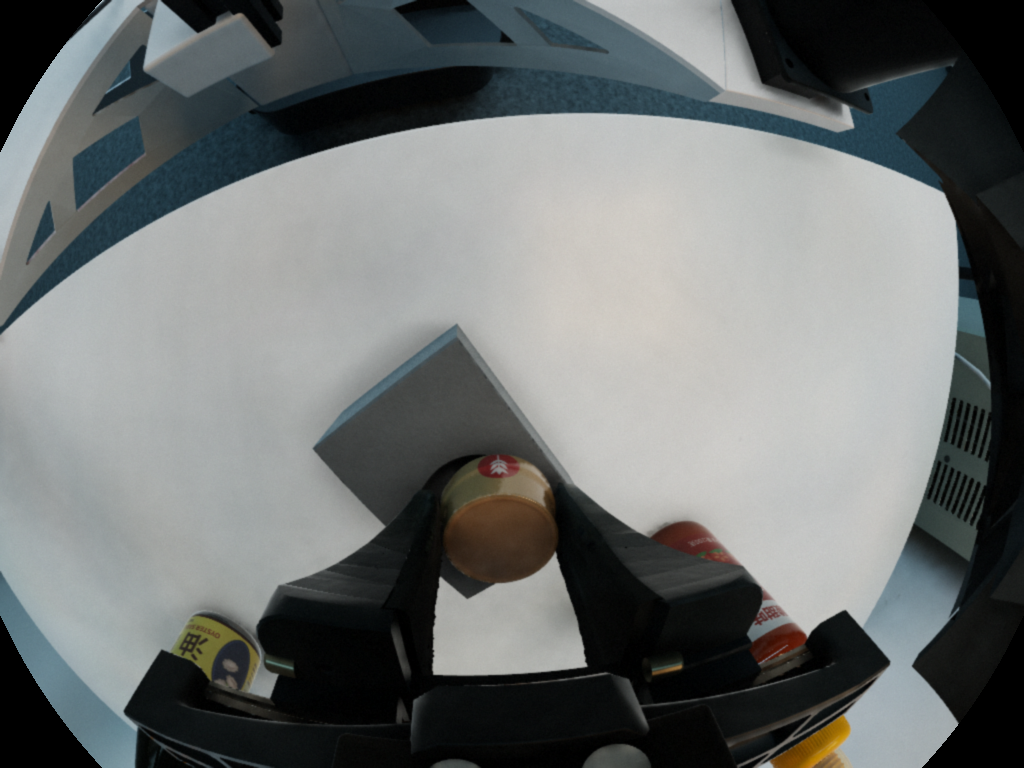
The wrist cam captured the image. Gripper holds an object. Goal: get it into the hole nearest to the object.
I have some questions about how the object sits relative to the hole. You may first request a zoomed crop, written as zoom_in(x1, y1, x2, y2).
zoom_in(330, 380, 580, 630)
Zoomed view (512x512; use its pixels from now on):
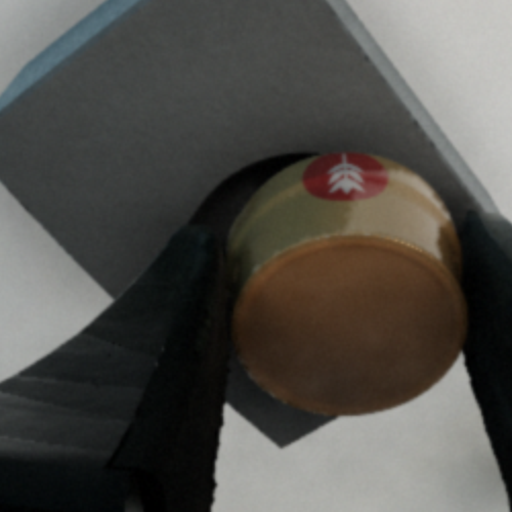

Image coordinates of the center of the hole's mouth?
[302, 264]

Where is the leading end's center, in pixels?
[342, 251]

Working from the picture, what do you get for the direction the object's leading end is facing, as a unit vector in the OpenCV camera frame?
[-0.08, -0.25, 0.96]

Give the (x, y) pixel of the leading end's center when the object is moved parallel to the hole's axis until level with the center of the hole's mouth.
[340, 240]

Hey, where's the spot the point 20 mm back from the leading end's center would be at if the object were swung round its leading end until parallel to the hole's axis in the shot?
[358, 327]

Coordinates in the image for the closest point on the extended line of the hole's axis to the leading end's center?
[303, 275]

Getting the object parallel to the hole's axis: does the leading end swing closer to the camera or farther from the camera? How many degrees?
closer, 0.7 degrees

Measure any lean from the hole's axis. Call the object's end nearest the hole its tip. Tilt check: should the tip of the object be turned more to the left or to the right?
left

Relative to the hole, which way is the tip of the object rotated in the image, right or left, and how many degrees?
Right, 3.0 degrees

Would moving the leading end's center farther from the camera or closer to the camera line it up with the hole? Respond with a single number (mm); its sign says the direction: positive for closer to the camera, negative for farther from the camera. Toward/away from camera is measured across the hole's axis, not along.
-3.5

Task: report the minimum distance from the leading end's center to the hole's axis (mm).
7.6 mm

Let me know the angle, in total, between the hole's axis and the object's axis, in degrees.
3.1 degrees
